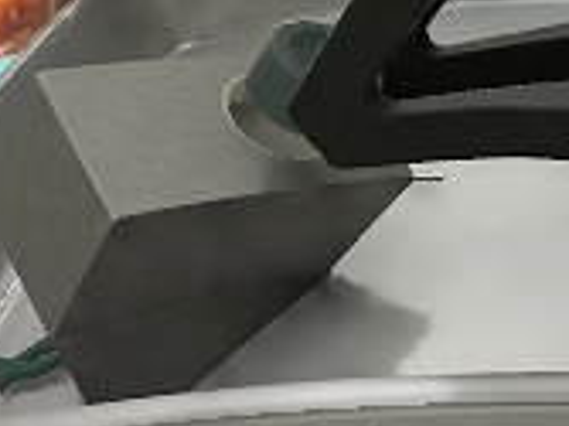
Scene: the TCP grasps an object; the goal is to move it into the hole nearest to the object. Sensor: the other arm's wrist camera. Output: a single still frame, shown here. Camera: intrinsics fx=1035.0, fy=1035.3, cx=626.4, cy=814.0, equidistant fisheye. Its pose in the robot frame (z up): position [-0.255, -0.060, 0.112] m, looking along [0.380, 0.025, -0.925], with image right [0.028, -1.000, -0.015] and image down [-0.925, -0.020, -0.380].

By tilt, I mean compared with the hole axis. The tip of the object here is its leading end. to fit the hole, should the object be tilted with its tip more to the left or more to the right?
left
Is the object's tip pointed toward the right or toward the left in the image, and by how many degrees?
Toward the right, 4°
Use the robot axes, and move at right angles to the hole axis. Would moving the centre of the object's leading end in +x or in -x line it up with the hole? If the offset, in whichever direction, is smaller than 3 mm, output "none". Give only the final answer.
+x
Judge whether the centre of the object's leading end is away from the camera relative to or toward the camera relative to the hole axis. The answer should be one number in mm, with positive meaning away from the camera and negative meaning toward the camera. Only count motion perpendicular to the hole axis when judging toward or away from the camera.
-6.7
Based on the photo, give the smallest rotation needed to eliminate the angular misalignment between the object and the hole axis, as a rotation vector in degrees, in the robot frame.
[4, -1, -1]
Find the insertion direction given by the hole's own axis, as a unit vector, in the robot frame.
[0.03, 0.71, -0.71]
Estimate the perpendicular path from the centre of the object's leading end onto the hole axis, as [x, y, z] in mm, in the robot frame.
[6.8, 0.1, 0.4]
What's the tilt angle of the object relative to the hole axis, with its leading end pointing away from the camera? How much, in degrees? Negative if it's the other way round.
-1
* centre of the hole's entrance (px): (281, 116)
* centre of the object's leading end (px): (299, 101)
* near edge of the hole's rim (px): (259, 145)
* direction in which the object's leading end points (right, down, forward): [-0.64, 0.26, 0.72]
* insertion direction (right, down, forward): [-0.69, 0.22, 0.69]
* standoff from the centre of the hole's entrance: 9.4 mm
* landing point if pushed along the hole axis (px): (272, 136)
